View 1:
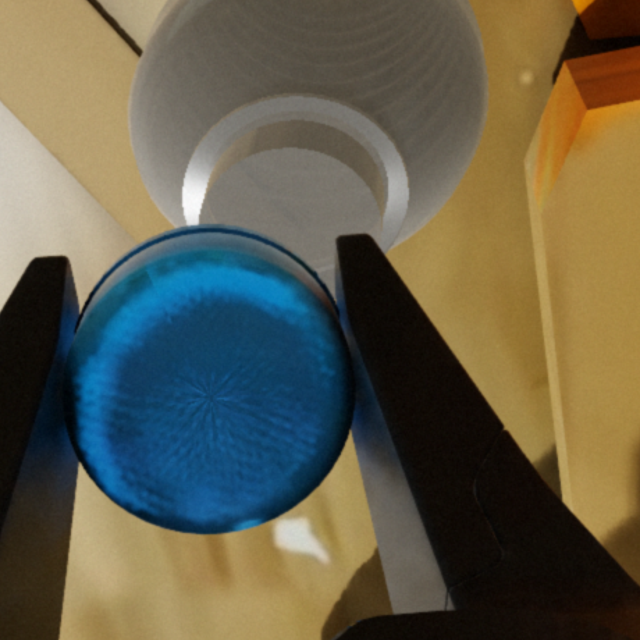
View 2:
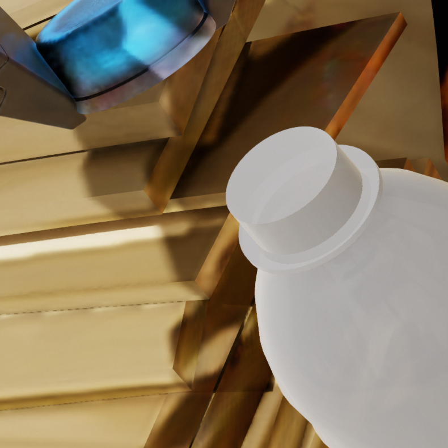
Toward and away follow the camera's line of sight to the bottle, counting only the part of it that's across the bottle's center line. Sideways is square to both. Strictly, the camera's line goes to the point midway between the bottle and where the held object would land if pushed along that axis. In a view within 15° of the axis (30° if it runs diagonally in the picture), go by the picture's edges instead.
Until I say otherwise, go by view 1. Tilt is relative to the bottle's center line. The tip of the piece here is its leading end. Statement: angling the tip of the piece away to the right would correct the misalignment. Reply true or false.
true
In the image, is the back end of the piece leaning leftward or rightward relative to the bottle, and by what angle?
Rightward, 3°
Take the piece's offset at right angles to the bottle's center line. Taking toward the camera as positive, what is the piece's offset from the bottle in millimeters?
2.6 mm
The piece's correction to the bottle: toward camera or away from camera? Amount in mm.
Away from camera, 2.6 mm.
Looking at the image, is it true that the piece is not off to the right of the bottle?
Yes
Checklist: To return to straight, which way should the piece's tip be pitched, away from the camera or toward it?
The tip should be pitched 19° toward the camera.
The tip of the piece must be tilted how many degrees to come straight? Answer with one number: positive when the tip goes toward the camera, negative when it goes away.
+19°
